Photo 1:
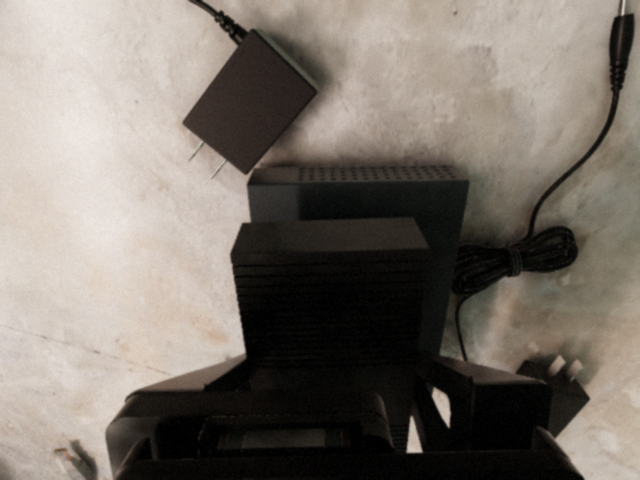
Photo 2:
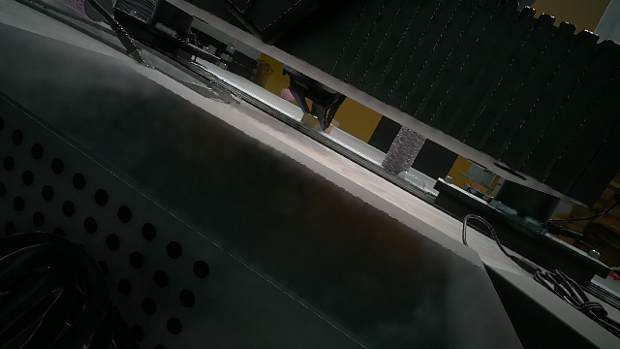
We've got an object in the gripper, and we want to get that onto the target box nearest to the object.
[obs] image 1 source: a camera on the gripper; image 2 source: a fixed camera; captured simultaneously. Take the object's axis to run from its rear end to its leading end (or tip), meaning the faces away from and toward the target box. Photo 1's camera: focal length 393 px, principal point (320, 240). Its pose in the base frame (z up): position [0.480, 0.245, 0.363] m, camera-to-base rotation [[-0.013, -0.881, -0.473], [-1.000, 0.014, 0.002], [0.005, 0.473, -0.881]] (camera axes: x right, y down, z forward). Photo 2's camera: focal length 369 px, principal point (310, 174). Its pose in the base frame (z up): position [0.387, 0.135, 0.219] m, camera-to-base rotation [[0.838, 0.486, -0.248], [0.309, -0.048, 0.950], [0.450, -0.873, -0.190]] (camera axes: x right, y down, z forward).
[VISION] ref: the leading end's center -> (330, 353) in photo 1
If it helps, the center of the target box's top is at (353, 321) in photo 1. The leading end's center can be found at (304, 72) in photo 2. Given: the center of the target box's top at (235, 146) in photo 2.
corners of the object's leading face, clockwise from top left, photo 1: (242, 222), (412, 216), (393, 446), (273, 449)
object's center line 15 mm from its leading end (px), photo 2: (328, 25)
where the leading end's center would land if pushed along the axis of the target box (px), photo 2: (265, 153)

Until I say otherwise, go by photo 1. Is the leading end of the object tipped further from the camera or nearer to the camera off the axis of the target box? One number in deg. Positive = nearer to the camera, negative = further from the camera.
-1

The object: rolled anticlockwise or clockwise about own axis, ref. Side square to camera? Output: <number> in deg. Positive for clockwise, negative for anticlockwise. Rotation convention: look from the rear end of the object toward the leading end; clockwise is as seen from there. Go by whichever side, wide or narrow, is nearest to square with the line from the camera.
+1
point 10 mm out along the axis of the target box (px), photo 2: (250, 114)

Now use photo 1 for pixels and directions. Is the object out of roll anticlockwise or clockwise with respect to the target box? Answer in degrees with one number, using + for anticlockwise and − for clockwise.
+1

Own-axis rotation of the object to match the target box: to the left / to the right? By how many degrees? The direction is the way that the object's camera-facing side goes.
1° right

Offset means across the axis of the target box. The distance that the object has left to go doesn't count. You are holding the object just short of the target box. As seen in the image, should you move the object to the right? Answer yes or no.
Yes

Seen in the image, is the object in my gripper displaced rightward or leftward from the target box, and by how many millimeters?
Leftward, 13 mm

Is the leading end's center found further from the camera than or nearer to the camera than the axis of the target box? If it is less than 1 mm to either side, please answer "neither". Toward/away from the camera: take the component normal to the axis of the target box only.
nearer

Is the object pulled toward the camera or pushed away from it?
pulled
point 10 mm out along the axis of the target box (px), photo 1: (355, 334)
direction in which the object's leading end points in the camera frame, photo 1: [-0.01, -0.46, 0.89]
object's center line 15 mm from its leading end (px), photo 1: (332, 377)
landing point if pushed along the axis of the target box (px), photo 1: (329, 316)

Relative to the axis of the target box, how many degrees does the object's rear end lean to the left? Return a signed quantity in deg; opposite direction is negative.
0
